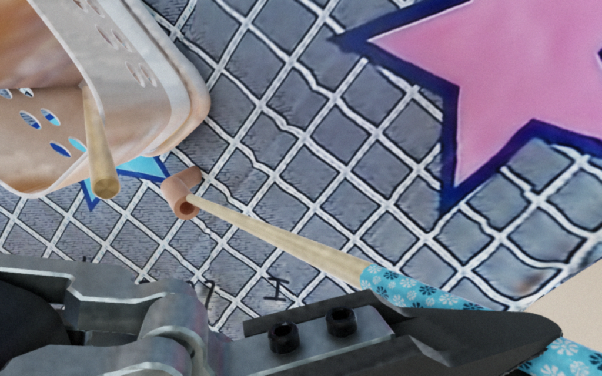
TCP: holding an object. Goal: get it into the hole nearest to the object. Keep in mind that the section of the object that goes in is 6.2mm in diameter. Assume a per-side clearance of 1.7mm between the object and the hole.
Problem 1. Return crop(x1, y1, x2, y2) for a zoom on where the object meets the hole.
crop(130, 150, 230, 250)
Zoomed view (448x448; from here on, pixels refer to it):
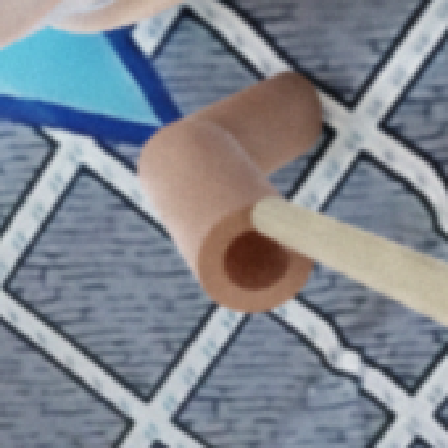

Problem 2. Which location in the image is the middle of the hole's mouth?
[257, 259]

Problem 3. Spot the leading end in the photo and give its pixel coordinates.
[269, 215]

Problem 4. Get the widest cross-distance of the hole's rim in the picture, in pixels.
69 px

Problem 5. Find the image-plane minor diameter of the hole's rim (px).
59 px

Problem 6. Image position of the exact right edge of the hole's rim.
[290, 253]

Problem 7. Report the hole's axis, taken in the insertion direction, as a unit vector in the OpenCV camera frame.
[-0.50, -0.29, 0.82]

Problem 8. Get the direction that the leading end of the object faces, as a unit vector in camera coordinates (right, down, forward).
[-0.58, -0.13, 0.80]

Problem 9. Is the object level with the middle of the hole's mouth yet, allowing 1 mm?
Yes

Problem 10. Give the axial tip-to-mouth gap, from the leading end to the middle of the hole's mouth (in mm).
0.9 mm

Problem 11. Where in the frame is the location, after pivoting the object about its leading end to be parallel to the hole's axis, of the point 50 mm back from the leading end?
[372, 345]

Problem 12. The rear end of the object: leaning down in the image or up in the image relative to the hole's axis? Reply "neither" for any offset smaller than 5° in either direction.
Up

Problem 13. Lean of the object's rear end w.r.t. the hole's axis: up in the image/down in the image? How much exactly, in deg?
Up, 9°

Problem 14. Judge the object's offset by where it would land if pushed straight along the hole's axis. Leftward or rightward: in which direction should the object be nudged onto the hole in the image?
Leftward

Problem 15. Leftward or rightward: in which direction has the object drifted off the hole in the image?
Rightward

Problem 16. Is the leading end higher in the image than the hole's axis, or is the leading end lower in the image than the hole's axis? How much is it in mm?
Higher, 6.9 mm

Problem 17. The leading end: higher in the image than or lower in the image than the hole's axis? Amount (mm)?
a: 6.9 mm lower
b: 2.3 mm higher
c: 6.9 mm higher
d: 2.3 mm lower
c

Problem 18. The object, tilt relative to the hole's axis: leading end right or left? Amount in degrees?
Left, 6°

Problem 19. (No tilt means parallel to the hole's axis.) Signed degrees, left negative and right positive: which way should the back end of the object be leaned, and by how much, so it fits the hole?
-6°
